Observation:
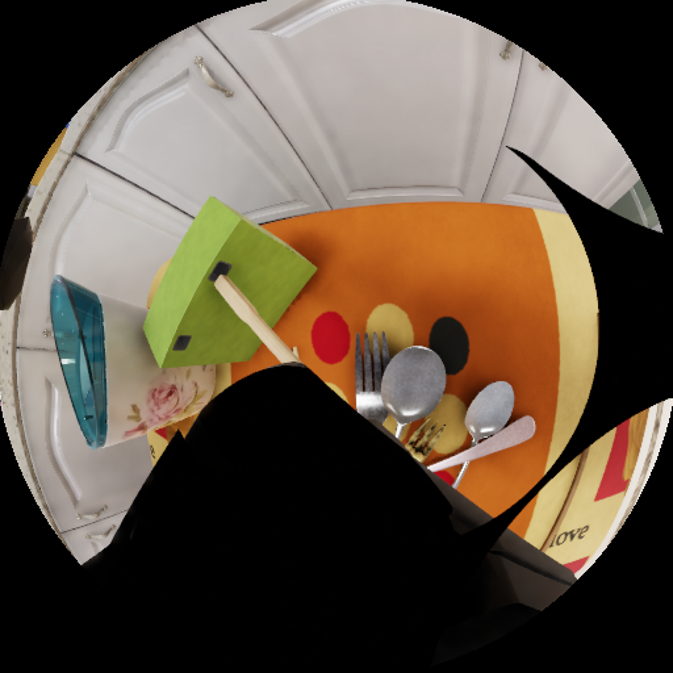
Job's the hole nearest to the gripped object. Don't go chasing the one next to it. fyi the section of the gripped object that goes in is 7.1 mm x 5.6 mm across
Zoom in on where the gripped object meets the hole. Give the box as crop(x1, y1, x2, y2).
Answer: crop(130, 220, 270, 360)
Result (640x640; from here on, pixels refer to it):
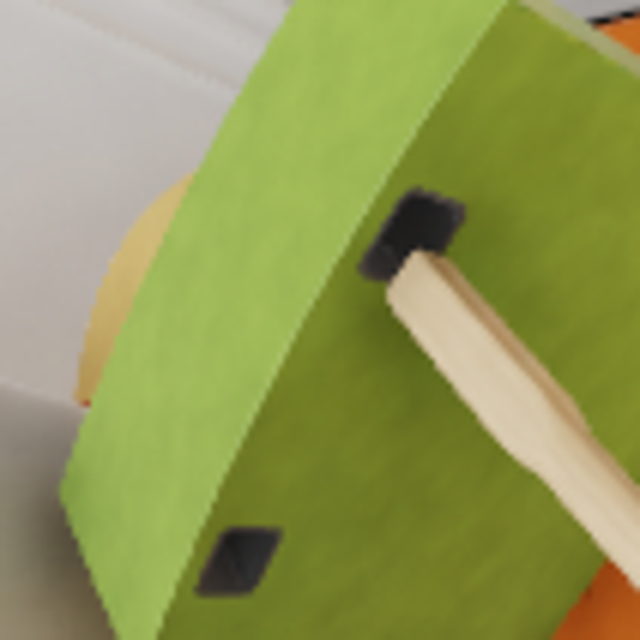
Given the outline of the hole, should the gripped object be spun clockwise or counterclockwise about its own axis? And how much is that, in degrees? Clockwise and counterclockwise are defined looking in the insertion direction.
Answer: Can't tell exactly from this view: probably between 16.0° clockwise and 15.0° counterclockwise. I'd look again from closer, or from another side.
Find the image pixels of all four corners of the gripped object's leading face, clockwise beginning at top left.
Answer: (411, 242), (448, 253), (415, 305), (378, 297)
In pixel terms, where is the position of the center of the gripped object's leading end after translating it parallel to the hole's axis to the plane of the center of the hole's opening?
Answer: (404, 263)
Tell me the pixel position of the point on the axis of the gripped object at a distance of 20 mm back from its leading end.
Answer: (504, 384)
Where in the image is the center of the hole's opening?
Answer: (413, 240)
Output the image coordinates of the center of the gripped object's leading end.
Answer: (413, 274)
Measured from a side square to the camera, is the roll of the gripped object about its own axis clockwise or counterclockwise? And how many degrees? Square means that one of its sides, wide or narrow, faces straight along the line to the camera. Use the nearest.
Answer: Can't tell exactly from this view: probably between 12.0° counterclockwise and 44.0° counterclockwise. I'd look again from closer, or from another side.
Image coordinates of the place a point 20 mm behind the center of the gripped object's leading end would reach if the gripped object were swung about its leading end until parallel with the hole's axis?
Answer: (503, 384)
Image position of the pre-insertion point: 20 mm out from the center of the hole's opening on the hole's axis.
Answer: (502, 345)
